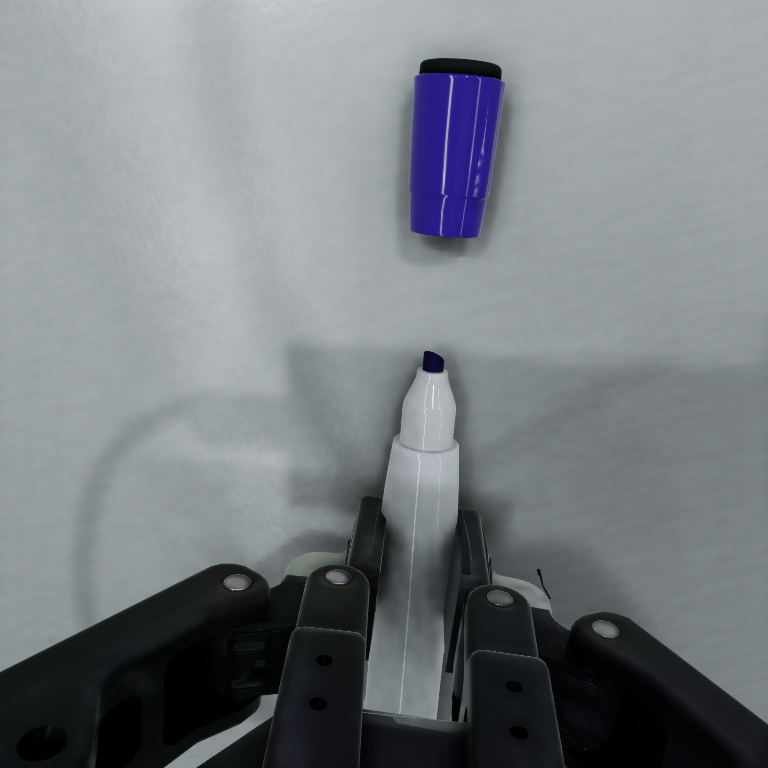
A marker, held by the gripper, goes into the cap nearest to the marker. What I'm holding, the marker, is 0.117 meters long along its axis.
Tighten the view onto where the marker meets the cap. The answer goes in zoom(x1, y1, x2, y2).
zoom(210, 150, 600, 540)
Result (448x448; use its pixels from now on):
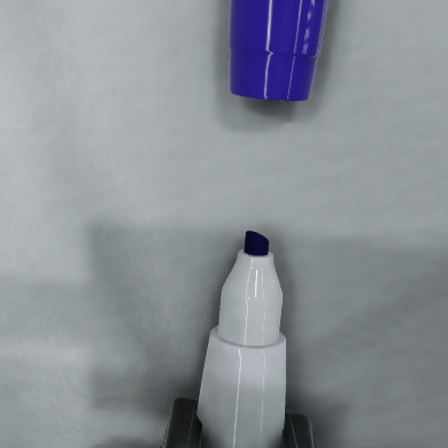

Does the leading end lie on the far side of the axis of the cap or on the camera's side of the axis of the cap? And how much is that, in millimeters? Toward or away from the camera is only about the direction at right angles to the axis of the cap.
Unclear from this view: somewhere between 2.0 mm to the camera's side and 8.0 mm to the far side. I'd look again from closer, or from another side.

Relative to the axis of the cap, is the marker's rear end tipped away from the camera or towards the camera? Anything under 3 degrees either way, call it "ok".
ok

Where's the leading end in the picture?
x=255, y=230

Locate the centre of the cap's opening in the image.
x=269, y=96

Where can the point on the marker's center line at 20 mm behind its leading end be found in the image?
x=246, y=327

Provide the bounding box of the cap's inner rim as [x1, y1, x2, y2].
[234, 91, 303, 100]

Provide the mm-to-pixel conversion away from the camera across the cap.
0.5

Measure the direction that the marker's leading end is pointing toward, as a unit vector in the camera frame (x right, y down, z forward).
[0.07, -0.96, -0.27]

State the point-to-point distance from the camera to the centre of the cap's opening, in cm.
15.4 cm

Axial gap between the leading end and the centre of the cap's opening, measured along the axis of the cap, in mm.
25.6 mm

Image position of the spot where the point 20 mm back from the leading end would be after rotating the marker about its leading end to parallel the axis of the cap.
x=245, y=327

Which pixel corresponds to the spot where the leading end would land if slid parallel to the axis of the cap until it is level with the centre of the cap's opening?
x=268, y=95
